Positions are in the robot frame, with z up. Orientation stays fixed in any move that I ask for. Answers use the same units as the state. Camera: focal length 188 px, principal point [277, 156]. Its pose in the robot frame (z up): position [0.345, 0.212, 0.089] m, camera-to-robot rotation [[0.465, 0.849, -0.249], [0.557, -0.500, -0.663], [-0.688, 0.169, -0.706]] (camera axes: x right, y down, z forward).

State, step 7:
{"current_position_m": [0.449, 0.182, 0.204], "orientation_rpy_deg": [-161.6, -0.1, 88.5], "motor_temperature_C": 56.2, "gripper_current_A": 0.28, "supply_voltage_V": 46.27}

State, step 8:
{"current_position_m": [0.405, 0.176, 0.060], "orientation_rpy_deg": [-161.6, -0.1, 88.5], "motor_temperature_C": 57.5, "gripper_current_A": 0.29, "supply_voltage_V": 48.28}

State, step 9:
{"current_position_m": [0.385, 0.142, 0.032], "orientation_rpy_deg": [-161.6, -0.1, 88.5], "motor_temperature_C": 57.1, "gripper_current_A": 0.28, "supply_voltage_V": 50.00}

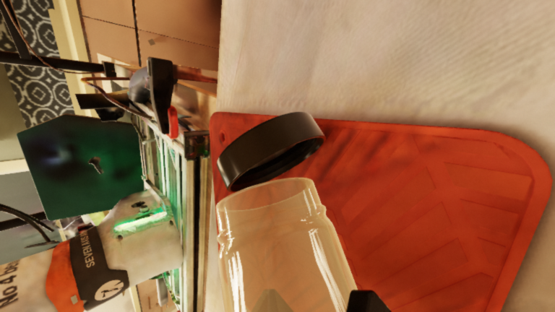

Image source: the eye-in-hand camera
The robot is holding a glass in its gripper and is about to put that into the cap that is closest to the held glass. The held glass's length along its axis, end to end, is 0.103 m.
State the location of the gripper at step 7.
[0.449, 0.182, 0.204]
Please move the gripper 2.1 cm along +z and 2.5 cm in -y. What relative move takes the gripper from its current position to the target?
[0.000, -0.025, 0.021]
